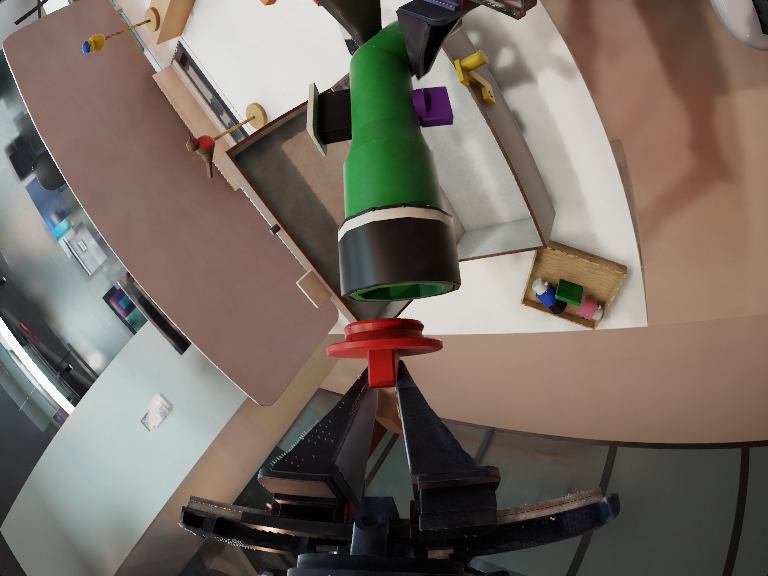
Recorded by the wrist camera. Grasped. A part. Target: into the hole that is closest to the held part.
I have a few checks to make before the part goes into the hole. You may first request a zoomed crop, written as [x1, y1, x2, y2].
[260, 270, 460, 470]
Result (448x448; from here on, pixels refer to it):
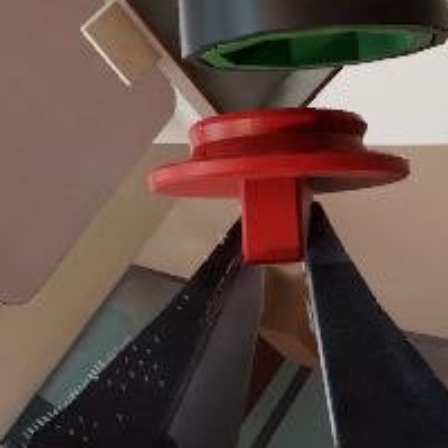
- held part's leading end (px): x=276, y=125
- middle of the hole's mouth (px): x=317, y=51
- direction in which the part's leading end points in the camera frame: [-0.05, -0.96, 0.29]
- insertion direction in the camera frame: [-0.08, -0.98, 0.17]
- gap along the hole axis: 16.0 mm
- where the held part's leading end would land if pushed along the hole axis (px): x=271, y=55
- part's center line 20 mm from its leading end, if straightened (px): x=283, y=213
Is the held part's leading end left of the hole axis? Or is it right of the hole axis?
left
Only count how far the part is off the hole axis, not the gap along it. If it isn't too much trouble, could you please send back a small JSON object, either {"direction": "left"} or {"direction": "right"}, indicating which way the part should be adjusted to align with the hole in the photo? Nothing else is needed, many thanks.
{"direction": "right"}
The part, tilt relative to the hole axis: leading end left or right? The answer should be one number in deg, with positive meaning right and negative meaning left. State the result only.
1
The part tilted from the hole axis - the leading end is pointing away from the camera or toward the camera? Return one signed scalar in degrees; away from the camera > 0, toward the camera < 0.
7
